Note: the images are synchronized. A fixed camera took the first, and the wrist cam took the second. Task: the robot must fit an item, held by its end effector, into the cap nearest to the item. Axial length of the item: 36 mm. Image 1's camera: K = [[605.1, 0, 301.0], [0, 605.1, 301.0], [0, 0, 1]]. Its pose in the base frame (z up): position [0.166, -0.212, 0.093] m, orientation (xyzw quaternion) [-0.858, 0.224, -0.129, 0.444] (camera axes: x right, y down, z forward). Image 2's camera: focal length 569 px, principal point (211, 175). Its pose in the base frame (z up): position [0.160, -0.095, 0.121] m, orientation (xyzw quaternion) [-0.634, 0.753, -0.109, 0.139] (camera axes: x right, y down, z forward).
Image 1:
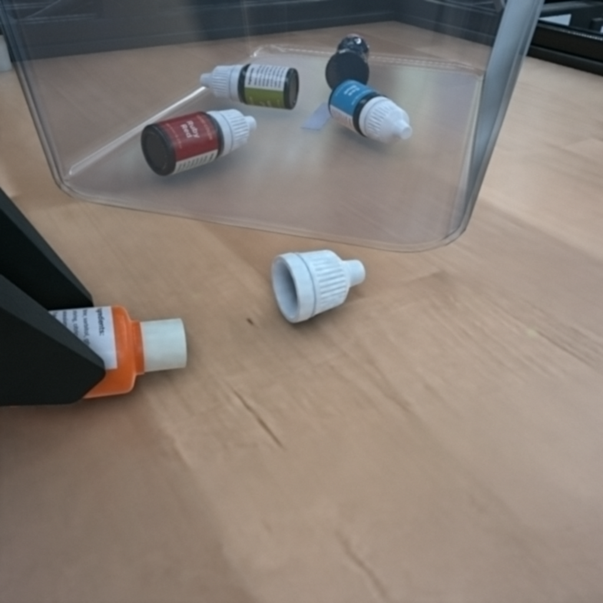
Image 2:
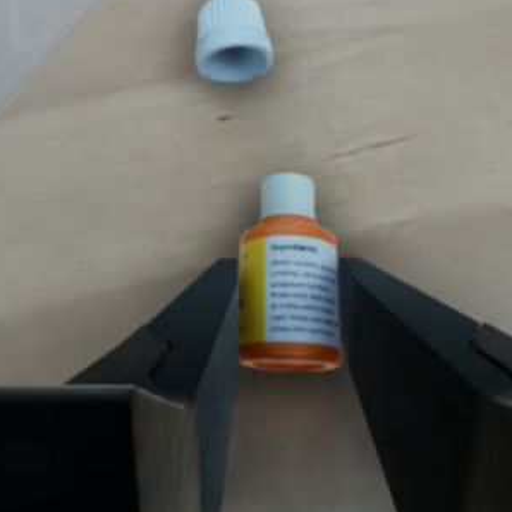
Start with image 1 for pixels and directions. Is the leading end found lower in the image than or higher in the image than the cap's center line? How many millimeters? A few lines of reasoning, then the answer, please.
Leading end at (182, 342), cap at (285, 289)
Gap along the axis ≈ 28.7 mm
Pushed straight in, it lands at (298, 311)
Its miss has a component of 24.9 px down in the image
Scale that way ≈ 4.1 px/mm
Offset = 24.9 / 4.1 = 6.1 mm
Final answer: 6.1 mm lower

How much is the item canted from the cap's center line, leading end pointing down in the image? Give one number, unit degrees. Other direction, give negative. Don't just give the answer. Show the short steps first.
Leading end at (182, 342)
10 mm back along its center line: (135, 347)
If it were straight, that would be at (137, 354)
The difference has a component of 7.3 px up in the image
At about 4.62 px/mm, that's 7.3 / 4.62 = 1.6 mm
Its rear end leans asin(1.6 / 10) = 9° that way, so its leading end points down in the image
Final answer: 9

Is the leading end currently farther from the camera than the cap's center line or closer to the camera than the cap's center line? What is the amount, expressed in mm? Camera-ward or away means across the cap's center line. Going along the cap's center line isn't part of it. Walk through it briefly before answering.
Image 1: leading end at (182, 342), cap at (285, 289)
Image 2: leading end at (287, 184), cap at (235, 64)
Let g be the gap along the axis, d the offset away from image 1's camera, and s the offset downward in image 1
s ≈ 6.1 mm
In image 1 it looks 25.0 mm out along the axis: 0.94 g + 0.35 d - 0.01 s = 25.0
In image 2 it looks 7.8 mm across the axis (right is positive): -0.81 d + 0.59 s = 7.8
Solving: g = 28.6 mm, d = -5.2 mm
Final answer: 5.2 mm closer

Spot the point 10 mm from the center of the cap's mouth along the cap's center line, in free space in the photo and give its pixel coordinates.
(247, 298)

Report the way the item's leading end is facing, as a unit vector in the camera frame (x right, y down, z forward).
[0.94, -0.08, 0.32]

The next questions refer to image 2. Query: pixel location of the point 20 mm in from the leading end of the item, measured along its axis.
(288, 278)

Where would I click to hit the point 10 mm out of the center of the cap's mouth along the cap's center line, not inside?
(239, 104)

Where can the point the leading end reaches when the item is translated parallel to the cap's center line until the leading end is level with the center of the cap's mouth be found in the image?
(269, 64)

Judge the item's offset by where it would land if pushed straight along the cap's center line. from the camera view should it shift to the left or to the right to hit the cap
to the left
